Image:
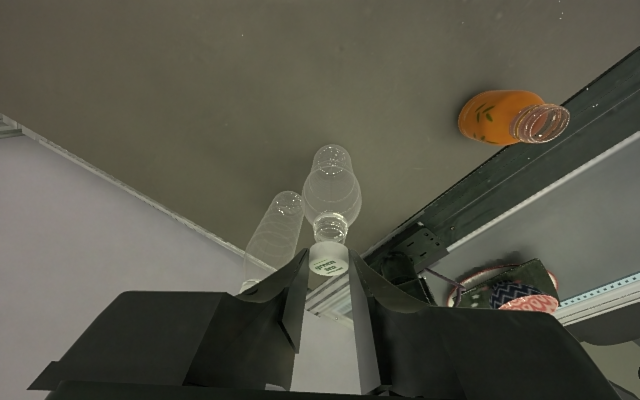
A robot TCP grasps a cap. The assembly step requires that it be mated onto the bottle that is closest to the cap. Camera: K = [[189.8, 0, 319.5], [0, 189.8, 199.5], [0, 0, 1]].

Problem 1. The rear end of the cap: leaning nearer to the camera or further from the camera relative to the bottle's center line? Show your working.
If it were straight, the cap would be seen about 45° from end-on
It's seen about 59° from end-on
Its rear end leans 59 - 45 = 14° further from the camera, so its leading end points nearer to the camera
Answer: Further
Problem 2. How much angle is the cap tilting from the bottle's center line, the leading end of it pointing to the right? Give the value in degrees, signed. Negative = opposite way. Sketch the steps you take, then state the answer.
Leading end at (328, 252)
10 mm back along its center line: (328, 264)
If it were straight, that would be at (328, 262)
The difference has a component of 0.2 px to the right
At about 1.36 px/mm, that's 0.2 / 1.36 = 0.1 mm
Its rear end leans asin(0.1 / 10) = 1° that way, so its leading end points to the left
Answer: -1
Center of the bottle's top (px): (330, 239)
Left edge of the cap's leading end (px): (309, 251)
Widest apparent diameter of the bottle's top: 30 px
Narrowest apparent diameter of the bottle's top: 23 px
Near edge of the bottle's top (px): (330, 227)
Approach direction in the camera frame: [0.06, -0.49, 0.87]
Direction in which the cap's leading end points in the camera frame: [0.05, -0.69, 0.72]
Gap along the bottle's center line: 12.3 mm
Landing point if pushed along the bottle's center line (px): (329, 241)
